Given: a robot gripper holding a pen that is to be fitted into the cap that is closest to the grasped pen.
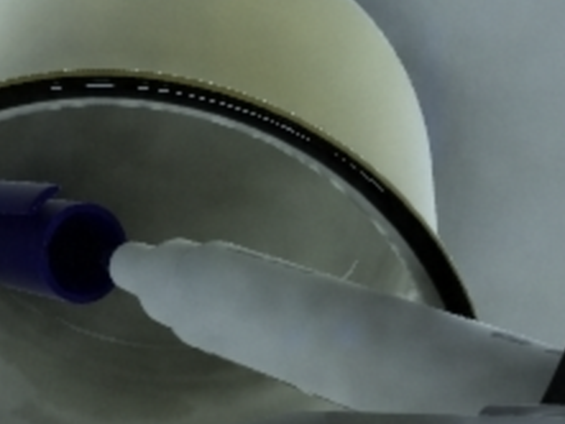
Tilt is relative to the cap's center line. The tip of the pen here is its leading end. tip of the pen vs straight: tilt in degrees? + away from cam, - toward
-2°
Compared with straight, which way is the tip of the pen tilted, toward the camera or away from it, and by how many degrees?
Toward the camera, 2°
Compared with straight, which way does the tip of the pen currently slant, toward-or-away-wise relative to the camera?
Toward the camera
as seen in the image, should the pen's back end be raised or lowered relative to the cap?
it should be raised.
